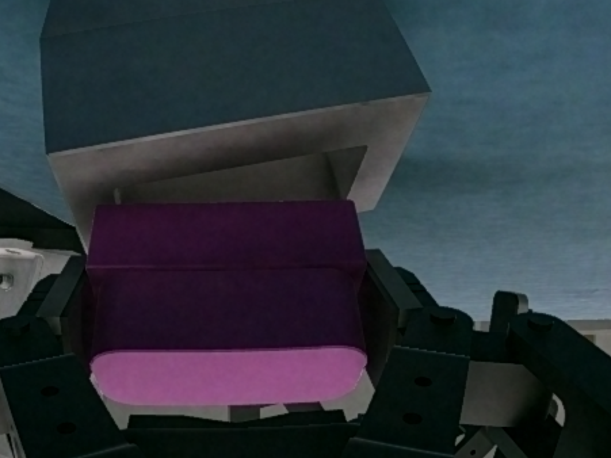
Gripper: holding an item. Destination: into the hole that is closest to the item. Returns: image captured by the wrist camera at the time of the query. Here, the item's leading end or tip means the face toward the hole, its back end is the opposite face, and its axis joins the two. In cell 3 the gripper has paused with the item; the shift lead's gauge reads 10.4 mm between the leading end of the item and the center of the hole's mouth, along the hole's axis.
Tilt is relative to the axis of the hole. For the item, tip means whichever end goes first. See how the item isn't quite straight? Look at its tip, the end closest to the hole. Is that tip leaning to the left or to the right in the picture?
Right
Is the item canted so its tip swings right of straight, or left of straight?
Right
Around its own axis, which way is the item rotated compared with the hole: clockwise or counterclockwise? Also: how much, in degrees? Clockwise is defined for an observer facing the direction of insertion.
0°
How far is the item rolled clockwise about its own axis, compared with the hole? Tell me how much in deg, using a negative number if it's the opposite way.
0
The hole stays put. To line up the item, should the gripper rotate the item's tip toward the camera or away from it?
Rotate the tip 16° toward the camera.
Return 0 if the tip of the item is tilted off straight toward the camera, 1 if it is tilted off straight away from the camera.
1
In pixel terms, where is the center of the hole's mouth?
[241, 198]
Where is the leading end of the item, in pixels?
[225, 242]
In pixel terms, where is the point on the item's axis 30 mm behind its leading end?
[228, 345]
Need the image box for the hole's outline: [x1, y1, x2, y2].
[112, 144, 369, 246]
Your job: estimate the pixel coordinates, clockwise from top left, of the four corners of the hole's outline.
[112, 188], [369, 144], [343, 206], [127, 246]
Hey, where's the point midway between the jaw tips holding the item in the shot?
[226, 291]
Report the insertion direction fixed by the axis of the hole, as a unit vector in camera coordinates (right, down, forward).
[-0.19, -0.84, 0.51]
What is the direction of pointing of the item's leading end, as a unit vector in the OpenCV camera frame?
[0.01, -0.71, 0.71]
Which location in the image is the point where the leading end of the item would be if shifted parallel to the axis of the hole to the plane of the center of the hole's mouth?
[216, 207]
